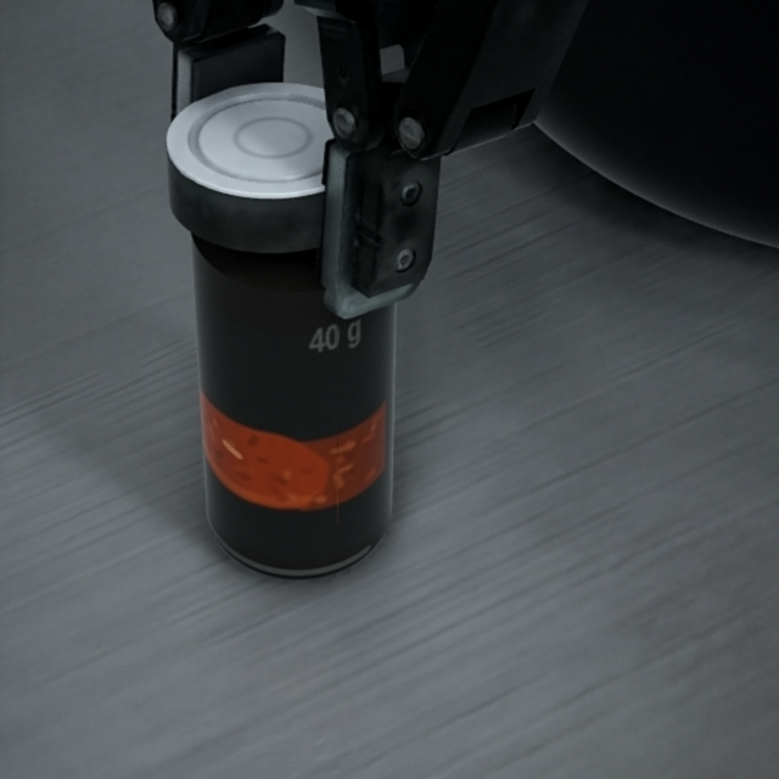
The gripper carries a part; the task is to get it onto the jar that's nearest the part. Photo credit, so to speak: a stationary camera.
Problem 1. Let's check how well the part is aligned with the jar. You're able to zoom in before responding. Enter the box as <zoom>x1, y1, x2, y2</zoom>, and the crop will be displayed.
<zoom>110, 0, 510, 400</zoom>
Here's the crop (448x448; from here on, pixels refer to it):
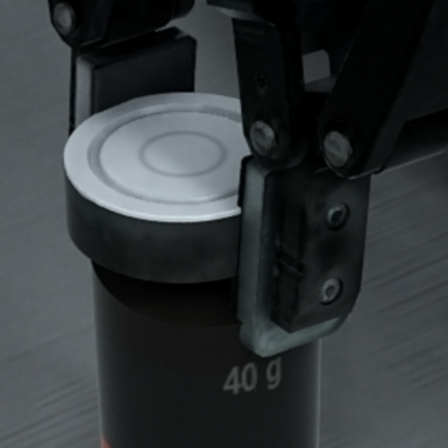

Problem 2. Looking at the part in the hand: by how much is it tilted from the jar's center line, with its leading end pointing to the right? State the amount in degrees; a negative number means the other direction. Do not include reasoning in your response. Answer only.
-1

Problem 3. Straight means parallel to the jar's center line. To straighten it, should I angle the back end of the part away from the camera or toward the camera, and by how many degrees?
Toward the camera, 10 degrees

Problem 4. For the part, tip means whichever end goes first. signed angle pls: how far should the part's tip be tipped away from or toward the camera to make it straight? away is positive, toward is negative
+10°

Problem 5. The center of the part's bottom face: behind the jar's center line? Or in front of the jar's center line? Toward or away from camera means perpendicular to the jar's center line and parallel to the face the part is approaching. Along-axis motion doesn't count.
behind

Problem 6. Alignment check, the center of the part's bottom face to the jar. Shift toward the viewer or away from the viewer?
toward

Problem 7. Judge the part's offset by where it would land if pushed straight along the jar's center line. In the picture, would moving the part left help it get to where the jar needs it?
No

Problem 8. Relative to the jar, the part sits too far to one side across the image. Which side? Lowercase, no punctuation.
left
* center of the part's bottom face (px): (184, 217)
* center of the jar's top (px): (206, 242)
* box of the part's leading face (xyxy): [66, 155, 301, 282]
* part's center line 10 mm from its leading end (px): (183, 167)
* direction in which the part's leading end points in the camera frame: [-0.01, 0.80, 0.60]
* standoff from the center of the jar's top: 4 mm
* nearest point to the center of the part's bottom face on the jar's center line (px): (205, 226)
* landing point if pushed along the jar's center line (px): (184, 233)
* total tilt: 10°
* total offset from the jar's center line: 4 mm
